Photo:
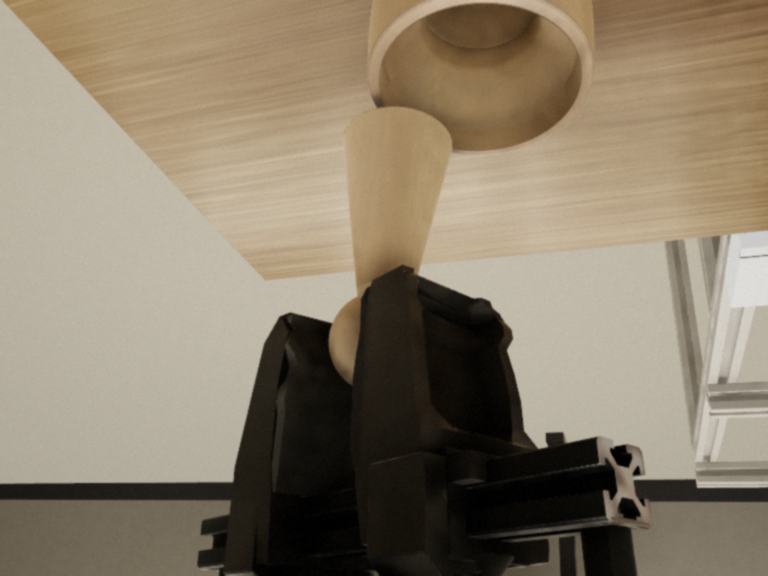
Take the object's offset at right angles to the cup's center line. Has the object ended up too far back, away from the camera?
Yes

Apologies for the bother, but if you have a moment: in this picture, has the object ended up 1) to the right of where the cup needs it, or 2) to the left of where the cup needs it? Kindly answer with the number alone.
2

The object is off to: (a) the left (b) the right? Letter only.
a
